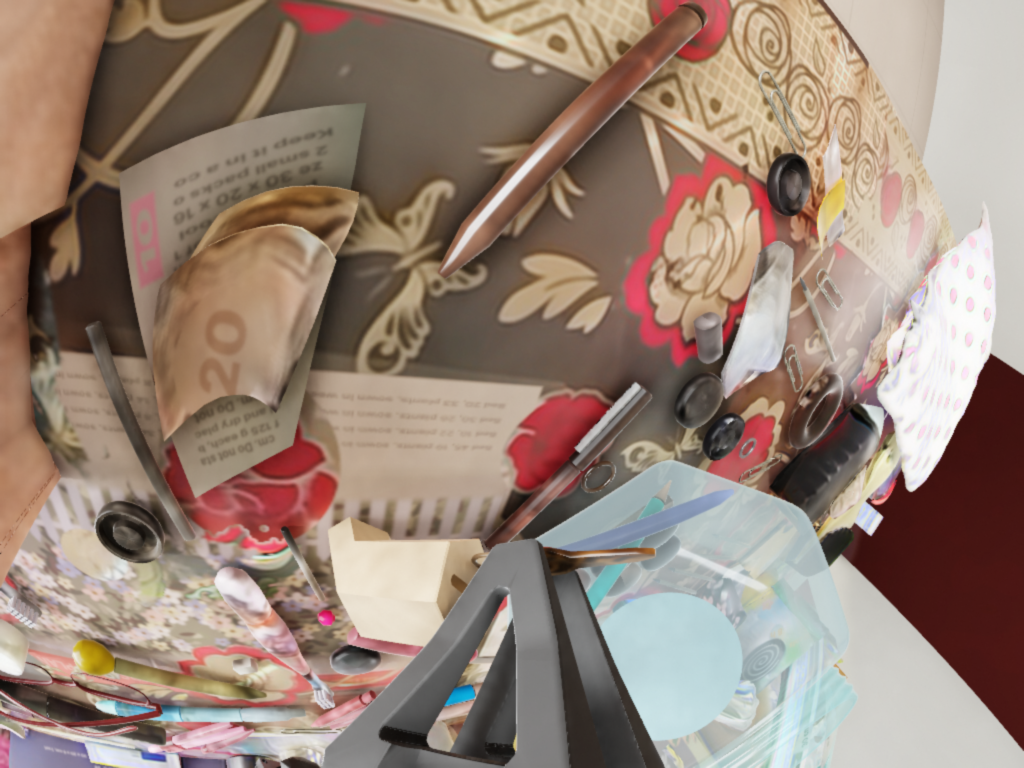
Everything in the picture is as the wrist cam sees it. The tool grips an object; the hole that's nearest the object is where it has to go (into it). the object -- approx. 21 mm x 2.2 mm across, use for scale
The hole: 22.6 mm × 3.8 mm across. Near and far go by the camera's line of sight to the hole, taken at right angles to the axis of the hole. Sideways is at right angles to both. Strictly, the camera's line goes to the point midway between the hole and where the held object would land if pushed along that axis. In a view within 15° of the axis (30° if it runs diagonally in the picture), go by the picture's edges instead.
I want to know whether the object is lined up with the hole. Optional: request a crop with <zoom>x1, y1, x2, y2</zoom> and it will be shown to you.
<zoom>360, 420, 700, 760</zoom>
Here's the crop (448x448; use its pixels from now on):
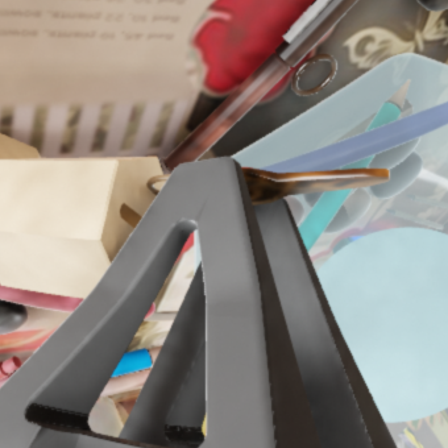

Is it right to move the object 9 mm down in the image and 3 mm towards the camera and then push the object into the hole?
Yes. It's already straight, so go ahead.

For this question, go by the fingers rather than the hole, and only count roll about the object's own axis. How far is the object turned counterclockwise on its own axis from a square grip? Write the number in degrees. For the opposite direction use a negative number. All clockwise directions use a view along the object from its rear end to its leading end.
1

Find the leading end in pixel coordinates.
(150, 189)

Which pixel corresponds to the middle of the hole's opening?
(143, 226)

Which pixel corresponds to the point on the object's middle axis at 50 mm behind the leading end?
(364, 177)

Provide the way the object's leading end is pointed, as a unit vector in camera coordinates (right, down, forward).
[-0.92, 0.18, 0.35]

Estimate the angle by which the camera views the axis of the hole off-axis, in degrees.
61°

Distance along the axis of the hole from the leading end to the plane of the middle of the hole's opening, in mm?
0 mm

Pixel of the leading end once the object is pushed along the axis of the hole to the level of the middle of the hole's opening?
(149, 189)

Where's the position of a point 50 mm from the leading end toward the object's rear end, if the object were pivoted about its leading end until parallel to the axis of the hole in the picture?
(364, 178)
